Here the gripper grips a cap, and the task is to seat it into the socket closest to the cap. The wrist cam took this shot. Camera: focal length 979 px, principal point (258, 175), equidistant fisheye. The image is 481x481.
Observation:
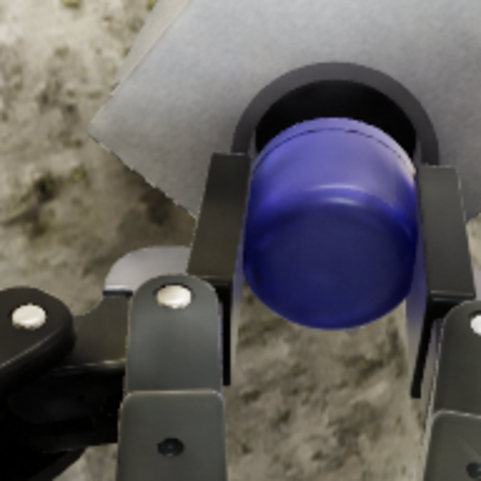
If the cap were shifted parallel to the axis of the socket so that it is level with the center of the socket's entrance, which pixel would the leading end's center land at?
(333, 179)

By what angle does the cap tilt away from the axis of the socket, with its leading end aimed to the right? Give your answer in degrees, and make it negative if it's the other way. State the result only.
0

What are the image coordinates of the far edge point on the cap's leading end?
(331, 260)

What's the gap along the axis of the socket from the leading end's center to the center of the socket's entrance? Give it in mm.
5.9 mm

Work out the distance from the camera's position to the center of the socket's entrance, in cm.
18.2 cm

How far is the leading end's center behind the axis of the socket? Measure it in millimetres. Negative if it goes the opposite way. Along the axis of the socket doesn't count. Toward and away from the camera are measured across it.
3.3

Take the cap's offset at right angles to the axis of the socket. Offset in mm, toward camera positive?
-3.3 mm

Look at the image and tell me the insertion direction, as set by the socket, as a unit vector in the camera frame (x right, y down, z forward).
[0.08, -0.37, 0.92]

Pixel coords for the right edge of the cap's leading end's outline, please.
(417, 194)

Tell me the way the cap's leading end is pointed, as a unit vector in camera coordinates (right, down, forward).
[0.08, -0.52, 0.85]

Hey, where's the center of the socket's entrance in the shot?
(335, 163)

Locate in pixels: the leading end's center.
(333, 191)

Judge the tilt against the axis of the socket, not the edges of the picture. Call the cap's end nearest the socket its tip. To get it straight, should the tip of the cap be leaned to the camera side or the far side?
Lean it 10° to the far side.

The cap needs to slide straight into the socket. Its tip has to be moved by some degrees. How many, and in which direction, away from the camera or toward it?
10 degrees, away from the camera.
